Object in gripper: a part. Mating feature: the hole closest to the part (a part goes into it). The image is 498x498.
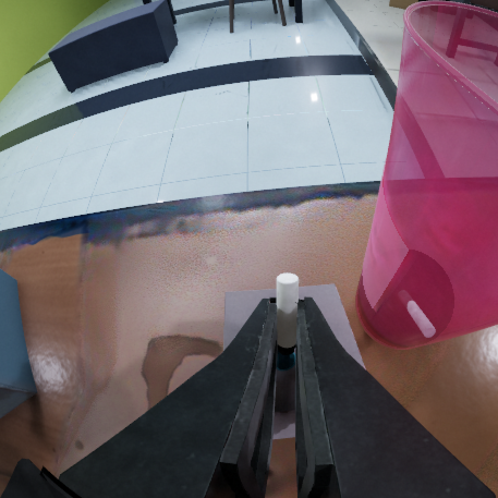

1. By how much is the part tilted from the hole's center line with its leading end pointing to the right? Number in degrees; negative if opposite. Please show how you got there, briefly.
Leading end at (286,353)
30 mm back along its center line: (287,278)
If it were straight, that would be at (287,291)
The difference has a component of 1.0 px to the left
At about 3.51 px/mm, that's 1.0 / 3.51 = 0.3 mm
Its tail end leans asin(0.3 / 30) = 1° that way, so its leading end points to the right
So: 1

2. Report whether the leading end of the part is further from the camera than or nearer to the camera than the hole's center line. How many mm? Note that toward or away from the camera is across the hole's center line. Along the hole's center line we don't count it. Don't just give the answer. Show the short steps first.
Leading end at (286,353), hole at (284,359)
Gap along the axis ≈ 7.0 mm
Pushed straight in, it lands at (285,363)
Its miss has a component of 4.0 px nearer to the camera
Scale that way ≈ 2.24 px/mm
Offset = 4.0 / 2.24 = 1.8 mm
So: Nearer, 1.8 mm

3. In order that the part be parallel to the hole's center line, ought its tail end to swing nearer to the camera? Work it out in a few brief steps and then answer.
Leading end at (286,353)
30 mm back along its center line: (287,278)
If it were straight, that would be at (287,291)
The difference has a component of 15.8 px further from the camera
At about 2.36 px/mm, that's 15.8 / 2.36 = 6.7 mm
Its tail end leans asin(6.7 / 30) = 13° that way, so its leading end points nearer to the camera
So: Yes
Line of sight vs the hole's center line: 33°
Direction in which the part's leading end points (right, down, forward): [0.00, 0.94, 0.35]
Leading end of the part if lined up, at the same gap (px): (284,349)
